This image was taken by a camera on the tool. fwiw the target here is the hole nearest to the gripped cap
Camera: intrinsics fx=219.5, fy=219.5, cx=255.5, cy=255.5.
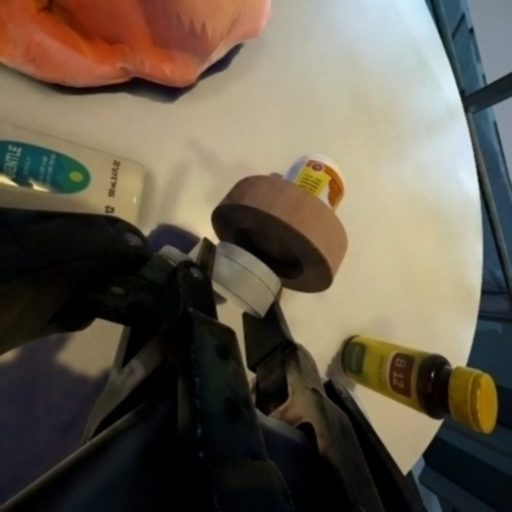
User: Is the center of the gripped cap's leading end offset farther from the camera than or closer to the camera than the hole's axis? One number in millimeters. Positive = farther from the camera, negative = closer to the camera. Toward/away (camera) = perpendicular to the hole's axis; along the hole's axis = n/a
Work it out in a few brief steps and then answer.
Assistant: Leading end at x=248, y=266, hole at x=266, y=255
Gap along the axis ≈ 11.5 mm
Pushed straight in, it lands at x=259, y=248
Its miss has a component of 2.3 px closer to the camera
Scale that way ≈ 0.77 px/mm
Offset = 2.3 / 0.77 = 3.0 mm
Answer: -3.0
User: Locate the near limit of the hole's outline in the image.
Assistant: x=277, y=239
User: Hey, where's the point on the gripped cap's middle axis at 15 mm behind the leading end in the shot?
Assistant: x=231, y=290
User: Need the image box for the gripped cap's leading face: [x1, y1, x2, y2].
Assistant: [217, 241, 281, 288]
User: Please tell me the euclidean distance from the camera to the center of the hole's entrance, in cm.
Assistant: 11.7 cm
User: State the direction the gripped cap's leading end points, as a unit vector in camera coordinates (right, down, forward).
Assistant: [0.54, -0.78, 0.31]
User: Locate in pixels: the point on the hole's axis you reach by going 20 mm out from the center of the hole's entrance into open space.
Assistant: x=246, y=286
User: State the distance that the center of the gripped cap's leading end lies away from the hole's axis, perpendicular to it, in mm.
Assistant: 5.7 mm
